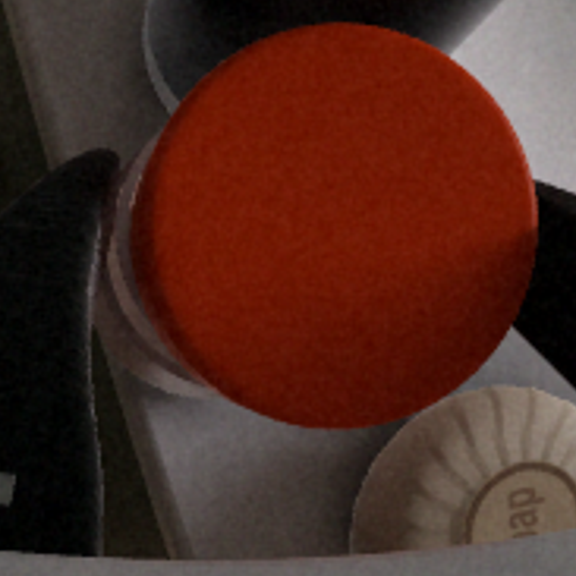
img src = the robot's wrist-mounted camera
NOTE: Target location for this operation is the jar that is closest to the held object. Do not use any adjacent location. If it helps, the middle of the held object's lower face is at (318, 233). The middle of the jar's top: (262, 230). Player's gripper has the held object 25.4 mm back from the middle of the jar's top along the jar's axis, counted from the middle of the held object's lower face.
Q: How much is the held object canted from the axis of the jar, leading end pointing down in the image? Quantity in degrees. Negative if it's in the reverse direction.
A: -7

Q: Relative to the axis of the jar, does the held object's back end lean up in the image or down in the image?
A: down

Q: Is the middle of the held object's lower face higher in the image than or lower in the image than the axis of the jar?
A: lower

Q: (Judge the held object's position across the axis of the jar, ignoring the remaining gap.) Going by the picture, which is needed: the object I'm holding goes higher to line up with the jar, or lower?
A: higher

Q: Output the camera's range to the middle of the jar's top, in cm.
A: 16.9 cm

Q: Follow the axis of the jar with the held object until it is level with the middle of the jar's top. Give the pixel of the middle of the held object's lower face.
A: (275, 264)

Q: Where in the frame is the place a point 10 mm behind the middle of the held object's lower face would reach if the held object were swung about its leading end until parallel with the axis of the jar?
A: (339, 218)

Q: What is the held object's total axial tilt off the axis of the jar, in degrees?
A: 7
